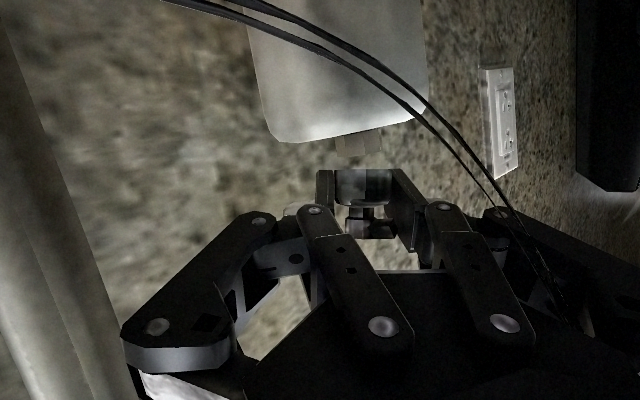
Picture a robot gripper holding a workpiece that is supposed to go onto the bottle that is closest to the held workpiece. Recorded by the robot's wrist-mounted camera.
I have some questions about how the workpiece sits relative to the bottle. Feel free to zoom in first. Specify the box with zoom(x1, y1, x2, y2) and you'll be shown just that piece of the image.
zoom(270, 100, 430, 260)
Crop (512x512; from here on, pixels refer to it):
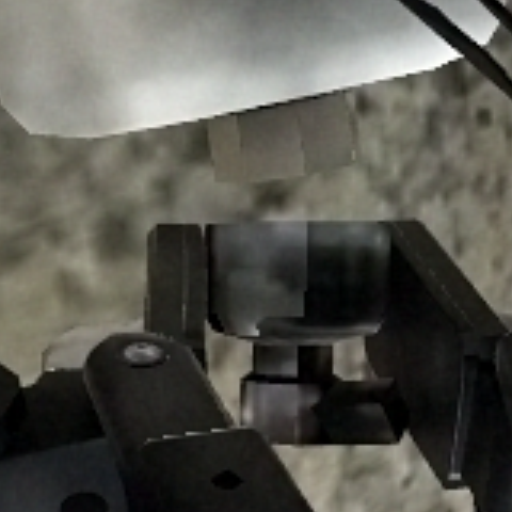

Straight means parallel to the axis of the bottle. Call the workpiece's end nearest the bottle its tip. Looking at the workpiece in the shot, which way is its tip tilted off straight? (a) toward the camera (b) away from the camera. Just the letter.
b

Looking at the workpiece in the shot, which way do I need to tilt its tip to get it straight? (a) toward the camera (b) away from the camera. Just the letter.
a

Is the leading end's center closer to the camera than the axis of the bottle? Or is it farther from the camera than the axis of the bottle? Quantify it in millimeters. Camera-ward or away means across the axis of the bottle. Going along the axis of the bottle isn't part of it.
Can't tell exactly from this view: probably between 3.0 mm closer and 13.0 mm farther. A closer look or another angle would help.

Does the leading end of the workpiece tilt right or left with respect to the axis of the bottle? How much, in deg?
10° right

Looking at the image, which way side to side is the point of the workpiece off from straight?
Right
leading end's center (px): (296, 220)
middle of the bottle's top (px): (289, 169)
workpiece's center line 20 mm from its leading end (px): (292, 364)
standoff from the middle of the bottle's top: 7.6 mm
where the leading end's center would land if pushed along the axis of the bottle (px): (289, 165)
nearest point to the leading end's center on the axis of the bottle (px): (296, 225)
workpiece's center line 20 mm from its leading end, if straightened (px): (316, 358)
